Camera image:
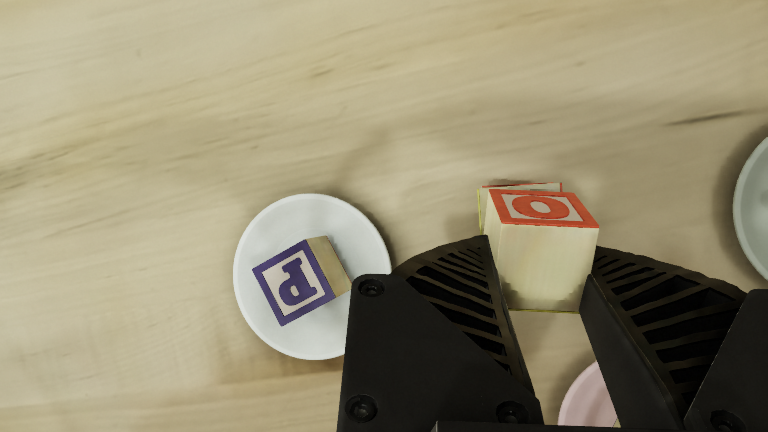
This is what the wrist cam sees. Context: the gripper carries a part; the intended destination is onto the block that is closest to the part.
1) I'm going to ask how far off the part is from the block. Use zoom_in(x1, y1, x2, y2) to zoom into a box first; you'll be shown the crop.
zoom_in(430, 140, 600, 310)
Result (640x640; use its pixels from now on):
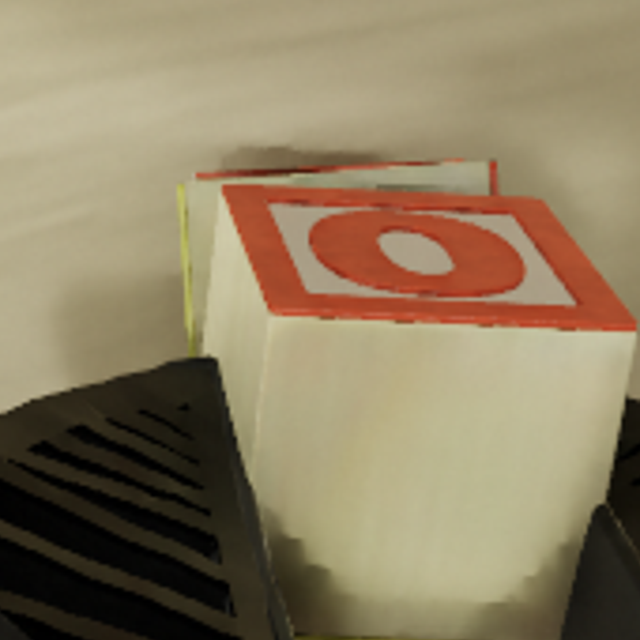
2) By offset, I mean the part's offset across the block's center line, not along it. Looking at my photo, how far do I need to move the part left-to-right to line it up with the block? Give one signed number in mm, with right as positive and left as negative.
-1.2 mm
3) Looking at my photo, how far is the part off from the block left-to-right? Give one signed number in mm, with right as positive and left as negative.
+1.2 mm
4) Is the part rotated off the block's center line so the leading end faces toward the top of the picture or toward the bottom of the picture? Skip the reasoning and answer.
Up
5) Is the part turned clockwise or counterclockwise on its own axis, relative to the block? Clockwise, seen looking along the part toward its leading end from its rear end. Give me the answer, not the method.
Clockwise
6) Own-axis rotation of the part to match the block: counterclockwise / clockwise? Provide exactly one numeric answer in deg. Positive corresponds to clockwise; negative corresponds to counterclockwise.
-9
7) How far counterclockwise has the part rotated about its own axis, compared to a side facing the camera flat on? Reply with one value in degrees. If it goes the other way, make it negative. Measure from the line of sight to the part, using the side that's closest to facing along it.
-30
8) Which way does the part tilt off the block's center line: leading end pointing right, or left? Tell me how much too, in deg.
10 degrees left
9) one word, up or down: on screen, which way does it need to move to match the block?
up
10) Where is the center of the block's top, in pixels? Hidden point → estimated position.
[345, 320]
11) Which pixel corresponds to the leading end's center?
[359, 342]
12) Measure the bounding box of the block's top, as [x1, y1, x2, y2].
[180, 160, 515, 475]
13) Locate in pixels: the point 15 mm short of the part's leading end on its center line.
[392, 412]
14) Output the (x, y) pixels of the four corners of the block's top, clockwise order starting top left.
[180, 184], [496, 160], [515, 461], [200, 475]
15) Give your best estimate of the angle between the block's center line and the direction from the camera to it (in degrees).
2
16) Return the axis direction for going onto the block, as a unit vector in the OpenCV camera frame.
[0.21, -0.03, 0.98]
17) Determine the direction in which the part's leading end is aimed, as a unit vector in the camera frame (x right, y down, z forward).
[0.03, -0.38, 0.92]
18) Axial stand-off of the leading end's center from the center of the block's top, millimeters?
Can't tell exactly from nearly end-on: probably 0 to 18 mm. A side view would help.
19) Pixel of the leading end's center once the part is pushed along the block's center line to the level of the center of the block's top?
[358, 338]
